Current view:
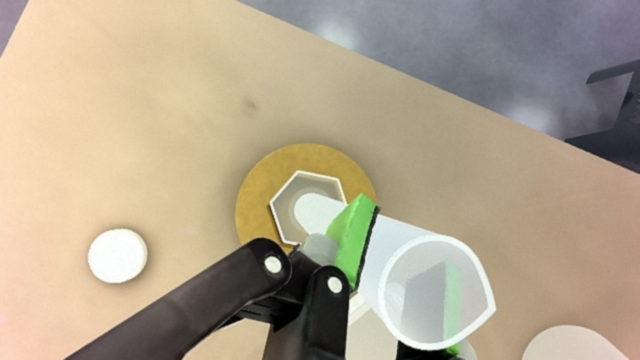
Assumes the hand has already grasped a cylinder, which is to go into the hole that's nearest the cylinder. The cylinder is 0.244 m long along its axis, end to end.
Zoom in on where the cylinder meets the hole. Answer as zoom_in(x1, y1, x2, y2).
zoom_in(170, 90, 440, 360)
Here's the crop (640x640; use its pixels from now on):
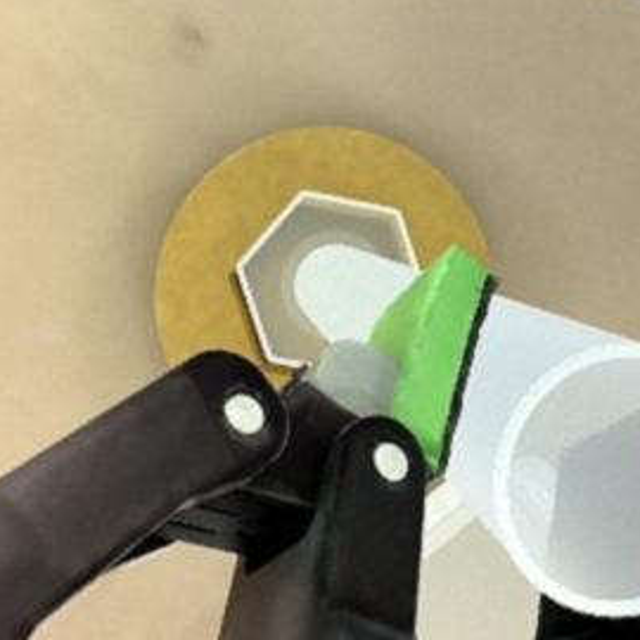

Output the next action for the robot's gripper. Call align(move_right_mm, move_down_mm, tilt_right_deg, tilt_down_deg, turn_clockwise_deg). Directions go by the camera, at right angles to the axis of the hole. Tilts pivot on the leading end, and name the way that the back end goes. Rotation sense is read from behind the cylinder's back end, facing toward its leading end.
align(-3.0, 4.6, -7, -4, 0)
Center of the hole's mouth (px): (325, 294)
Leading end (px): (333, 284)
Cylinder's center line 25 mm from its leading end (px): (343, 290)
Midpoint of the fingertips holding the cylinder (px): (529, 363)
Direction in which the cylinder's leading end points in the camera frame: [-0.17, -0.02, 0.99]
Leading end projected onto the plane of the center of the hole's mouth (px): (333, 283)
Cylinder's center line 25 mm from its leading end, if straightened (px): (334, 286)
